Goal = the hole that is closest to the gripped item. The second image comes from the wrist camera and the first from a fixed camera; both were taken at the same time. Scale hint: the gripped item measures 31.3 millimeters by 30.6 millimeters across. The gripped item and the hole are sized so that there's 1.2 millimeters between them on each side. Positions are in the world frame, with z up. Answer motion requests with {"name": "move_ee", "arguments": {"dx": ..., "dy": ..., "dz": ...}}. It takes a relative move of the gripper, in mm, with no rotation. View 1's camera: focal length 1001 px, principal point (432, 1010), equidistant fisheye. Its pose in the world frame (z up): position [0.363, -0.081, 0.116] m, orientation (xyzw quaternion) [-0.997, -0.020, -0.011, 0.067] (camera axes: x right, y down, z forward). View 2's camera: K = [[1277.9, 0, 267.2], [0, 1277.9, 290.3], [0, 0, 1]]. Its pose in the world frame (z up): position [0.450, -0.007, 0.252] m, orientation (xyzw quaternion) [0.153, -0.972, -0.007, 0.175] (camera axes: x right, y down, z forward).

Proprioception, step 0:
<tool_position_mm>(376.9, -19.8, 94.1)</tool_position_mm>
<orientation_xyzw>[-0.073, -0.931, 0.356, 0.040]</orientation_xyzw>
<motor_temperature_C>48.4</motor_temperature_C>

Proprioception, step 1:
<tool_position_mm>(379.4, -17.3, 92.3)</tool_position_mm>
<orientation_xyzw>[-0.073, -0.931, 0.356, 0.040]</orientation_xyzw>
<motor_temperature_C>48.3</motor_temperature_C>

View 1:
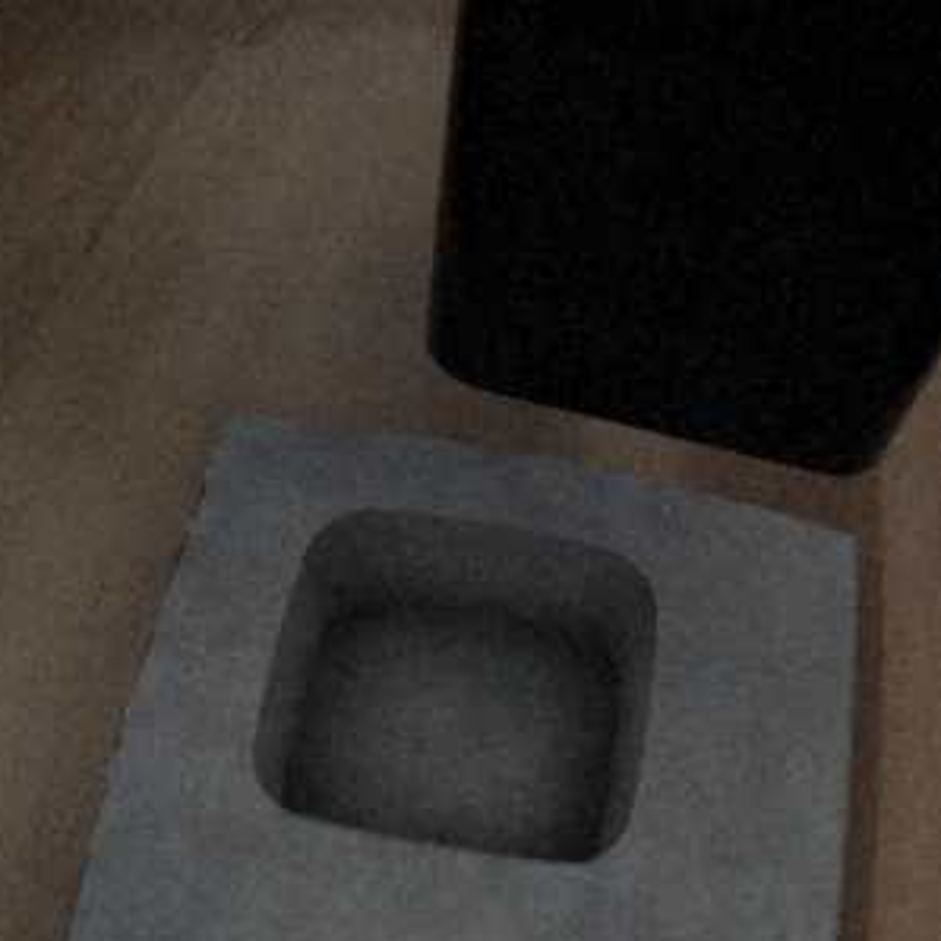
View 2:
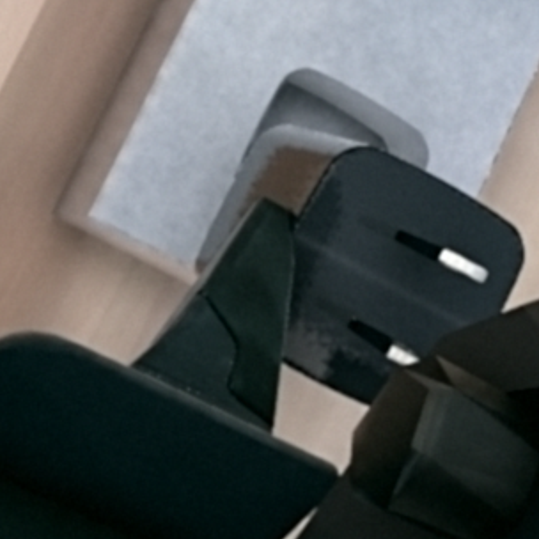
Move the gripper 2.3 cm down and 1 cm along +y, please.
{"name": "move_ee", "arguments": {"dx": 0.0, "dy": 10.0, "dz": -23.0}}

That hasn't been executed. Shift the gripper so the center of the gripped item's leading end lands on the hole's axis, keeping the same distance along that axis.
{"name": "move_ee", "arguments": {"dx": -12.0, "dy": -15.2, "dz": 0.0}}

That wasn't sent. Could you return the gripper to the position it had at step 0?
{"name": "move_ee", "arguments": {"dx": -2.5, "dy": -2.5, "dz": 1.8}}
